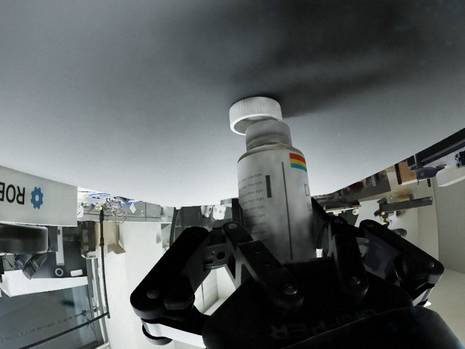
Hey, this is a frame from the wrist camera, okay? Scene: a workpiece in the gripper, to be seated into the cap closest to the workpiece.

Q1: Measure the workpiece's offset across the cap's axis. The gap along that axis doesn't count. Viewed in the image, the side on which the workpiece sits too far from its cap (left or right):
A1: Right

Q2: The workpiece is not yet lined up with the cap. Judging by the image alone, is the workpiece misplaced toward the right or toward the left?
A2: Toward the right

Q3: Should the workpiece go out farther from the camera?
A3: No

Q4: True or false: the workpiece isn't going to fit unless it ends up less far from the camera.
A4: True

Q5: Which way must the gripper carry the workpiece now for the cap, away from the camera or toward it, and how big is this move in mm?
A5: Toward the camera, 7 mm.

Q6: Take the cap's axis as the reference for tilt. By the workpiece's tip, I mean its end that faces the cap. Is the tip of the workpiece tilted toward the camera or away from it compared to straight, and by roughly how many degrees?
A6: Away from the camera, 7°
